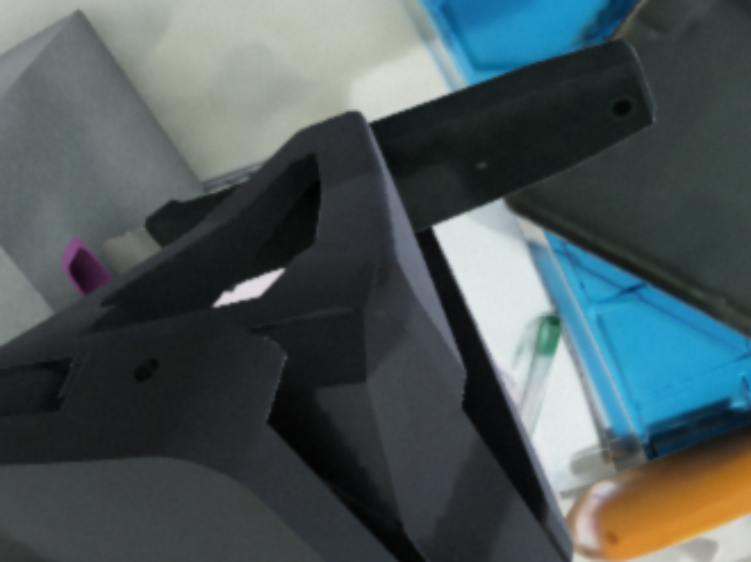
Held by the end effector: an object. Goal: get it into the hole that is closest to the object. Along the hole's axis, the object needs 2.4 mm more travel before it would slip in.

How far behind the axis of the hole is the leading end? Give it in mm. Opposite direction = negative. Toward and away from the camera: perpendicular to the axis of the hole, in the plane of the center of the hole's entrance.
4
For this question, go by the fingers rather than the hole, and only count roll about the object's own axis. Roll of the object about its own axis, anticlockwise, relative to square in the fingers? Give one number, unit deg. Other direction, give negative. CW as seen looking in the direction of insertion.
6
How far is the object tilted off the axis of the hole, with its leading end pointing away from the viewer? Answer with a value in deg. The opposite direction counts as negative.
1
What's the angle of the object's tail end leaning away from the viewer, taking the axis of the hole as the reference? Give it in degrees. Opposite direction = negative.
-1
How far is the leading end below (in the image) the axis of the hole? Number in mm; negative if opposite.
-5
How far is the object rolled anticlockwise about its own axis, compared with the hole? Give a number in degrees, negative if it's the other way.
10
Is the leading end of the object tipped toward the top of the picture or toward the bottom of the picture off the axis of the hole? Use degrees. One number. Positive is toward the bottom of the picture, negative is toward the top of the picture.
-1
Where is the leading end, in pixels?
(120, 274)
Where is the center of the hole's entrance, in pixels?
(109, 300)
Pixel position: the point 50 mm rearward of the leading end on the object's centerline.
(311, 209)
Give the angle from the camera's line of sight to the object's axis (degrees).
54°
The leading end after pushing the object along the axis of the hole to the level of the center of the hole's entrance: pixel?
(112, 277)
